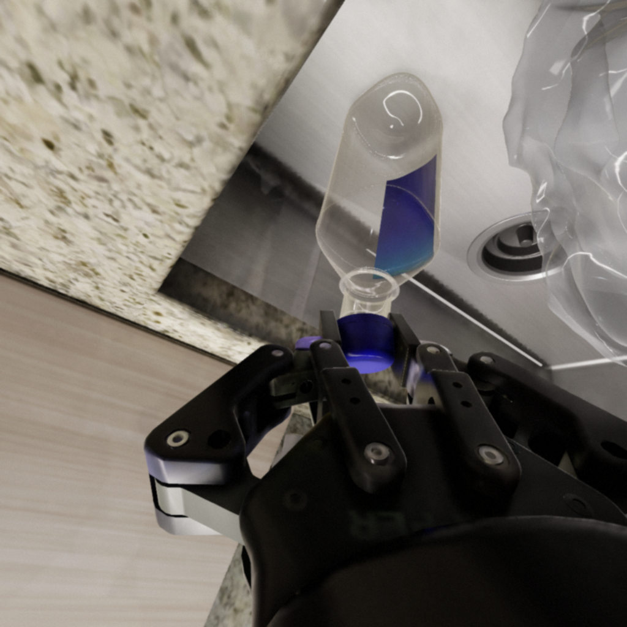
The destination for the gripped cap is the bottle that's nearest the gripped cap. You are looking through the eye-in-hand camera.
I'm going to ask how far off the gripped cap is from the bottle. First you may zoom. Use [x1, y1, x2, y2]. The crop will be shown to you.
[330, 280, 430, 380]
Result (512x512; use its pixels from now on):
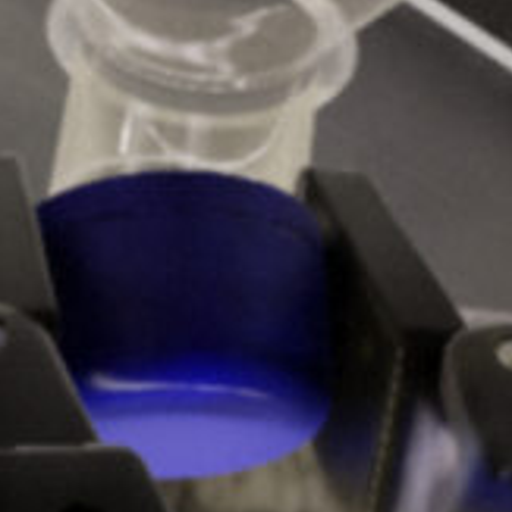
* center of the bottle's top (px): [173, 216]
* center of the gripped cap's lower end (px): [162, 243]
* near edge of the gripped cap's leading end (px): [173, 167]
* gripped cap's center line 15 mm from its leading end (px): [171, 387]
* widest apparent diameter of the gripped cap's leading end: 312 px
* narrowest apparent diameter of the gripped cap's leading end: 138 px
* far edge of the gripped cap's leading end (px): [152, 307]
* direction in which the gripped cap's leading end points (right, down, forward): [0.01, -0.87, 0.49]
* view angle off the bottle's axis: 61.7°
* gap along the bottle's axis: 5 mm
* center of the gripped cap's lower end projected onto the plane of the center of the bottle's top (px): [168, 199]
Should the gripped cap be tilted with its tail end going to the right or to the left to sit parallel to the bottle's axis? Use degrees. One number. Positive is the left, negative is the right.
+10.8
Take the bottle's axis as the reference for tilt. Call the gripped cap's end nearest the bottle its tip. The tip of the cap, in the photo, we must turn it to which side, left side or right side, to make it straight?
right
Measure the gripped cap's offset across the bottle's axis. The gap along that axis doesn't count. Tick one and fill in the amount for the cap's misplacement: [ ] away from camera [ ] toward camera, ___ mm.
Toward camera, 3 mm
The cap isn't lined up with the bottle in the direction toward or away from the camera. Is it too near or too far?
Too near
